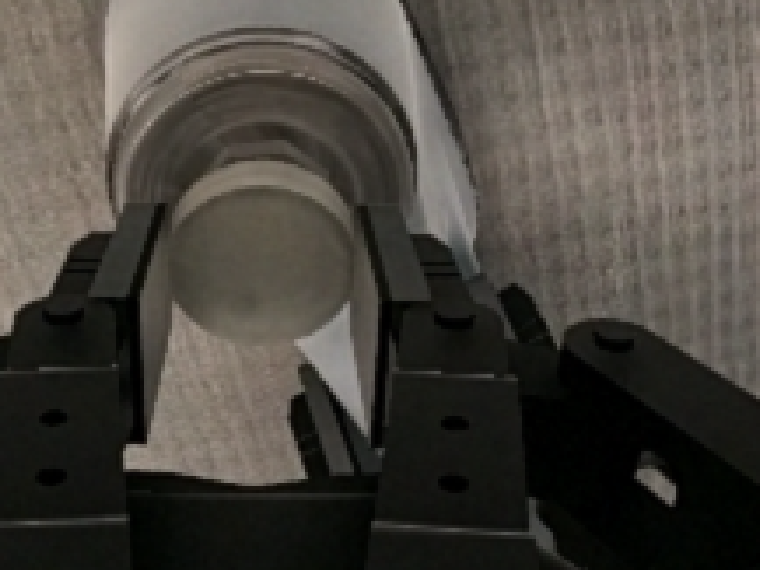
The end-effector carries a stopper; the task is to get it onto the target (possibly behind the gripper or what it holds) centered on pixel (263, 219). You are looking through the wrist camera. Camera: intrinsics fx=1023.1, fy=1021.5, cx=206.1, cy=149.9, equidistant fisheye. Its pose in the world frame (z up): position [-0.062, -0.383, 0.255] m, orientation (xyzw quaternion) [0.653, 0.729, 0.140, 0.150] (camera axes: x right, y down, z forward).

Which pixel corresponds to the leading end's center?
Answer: (261, 243)
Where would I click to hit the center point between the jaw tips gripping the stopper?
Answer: (260, 277)
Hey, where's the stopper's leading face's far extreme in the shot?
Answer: (263, 318)
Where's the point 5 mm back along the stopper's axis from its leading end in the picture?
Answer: (261, 259)
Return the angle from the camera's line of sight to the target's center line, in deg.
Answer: 27
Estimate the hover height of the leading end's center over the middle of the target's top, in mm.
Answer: 5
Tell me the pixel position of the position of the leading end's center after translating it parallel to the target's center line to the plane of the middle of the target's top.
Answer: (261, 229)
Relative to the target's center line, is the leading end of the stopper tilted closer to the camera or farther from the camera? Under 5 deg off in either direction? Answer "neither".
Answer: neither
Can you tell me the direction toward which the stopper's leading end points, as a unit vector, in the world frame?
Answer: [-0.06, 0.01, -1.00]
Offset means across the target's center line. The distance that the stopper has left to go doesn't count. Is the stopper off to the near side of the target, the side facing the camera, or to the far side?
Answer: far
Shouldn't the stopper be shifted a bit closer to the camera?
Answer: Yes
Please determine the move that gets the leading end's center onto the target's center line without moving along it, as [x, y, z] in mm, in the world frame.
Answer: [-1.8, 0.2, 0.0]
